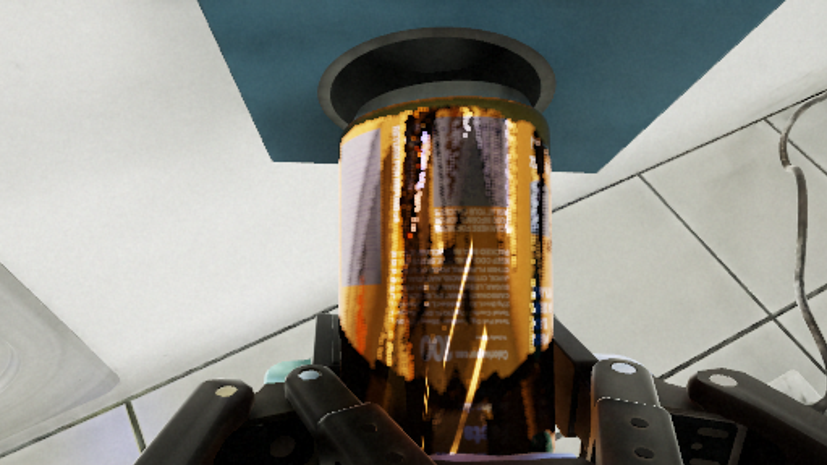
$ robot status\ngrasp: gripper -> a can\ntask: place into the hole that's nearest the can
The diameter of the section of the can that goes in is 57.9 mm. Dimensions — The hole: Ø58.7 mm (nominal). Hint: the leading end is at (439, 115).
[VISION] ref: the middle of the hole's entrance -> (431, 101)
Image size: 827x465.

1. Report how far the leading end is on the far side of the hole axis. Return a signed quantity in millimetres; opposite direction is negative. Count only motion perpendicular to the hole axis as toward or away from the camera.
-0.7

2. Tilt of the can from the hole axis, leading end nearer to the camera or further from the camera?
Nearer

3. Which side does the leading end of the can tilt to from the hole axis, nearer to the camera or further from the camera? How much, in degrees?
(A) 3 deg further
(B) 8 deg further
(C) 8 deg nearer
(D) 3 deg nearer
C

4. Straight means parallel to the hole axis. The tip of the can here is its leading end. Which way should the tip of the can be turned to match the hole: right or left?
Right
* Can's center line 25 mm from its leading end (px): (440, 202)
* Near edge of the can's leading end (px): (442, 78)
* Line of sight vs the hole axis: 61 deg
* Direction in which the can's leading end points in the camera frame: [-0.01, -1.00, 0.03]
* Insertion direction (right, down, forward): [0.07, -0.99, 0.15]
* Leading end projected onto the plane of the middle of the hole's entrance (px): (440, 99)
